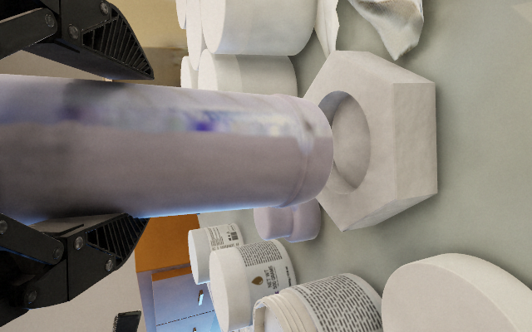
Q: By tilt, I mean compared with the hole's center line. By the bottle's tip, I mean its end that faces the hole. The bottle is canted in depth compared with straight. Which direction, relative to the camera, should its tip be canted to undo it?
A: Toward the camera
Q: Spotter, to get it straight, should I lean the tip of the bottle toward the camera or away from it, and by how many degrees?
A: Toward the camera, 9.1°
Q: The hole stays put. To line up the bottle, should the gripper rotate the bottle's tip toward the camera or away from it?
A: Rotate the tip 9.1° toward the camera.
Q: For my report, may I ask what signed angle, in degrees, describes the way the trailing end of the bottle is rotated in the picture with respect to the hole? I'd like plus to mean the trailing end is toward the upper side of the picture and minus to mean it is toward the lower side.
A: +4.2°
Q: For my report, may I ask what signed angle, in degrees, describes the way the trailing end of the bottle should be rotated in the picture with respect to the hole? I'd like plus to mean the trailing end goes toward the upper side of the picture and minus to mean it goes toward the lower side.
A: -4.2°
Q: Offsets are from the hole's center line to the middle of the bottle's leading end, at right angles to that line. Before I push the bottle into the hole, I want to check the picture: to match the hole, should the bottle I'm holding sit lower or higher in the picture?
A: higher
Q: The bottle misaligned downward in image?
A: Yes
